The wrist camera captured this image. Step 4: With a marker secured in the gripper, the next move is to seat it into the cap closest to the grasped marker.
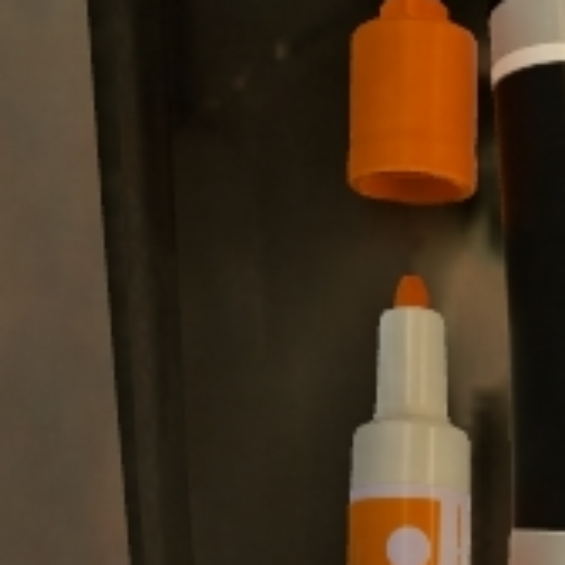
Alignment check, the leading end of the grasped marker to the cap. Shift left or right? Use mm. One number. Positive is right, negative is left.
-0.5

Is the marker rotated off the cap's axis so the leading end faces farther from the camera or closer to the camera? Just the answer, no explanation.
Farther

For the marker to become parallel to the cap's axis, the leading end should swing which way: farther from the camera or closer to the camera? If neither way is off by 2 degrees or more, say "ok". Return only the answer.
Closer

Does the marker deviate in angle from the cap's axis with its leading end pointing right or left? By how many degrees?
Left, 2 degrees

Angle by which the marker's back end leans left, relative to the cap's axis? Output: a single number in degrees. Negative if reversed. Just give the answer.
-2

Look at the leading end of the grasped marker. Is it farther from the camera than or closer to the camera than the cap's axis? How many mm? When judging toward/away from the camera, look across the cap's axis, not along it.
Farther, 7.0 mm

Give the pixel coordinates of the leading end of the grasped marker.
(412, 277)

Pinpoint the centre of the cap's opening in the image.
(411, 188)

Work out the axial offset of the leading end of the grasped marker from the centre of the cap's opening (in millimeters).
12.4 mm

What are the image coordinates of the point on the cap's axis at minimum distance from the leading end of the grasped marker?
(409, 267)

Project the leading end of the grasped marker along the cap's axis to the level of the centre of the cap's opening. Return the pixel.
(414, 200)
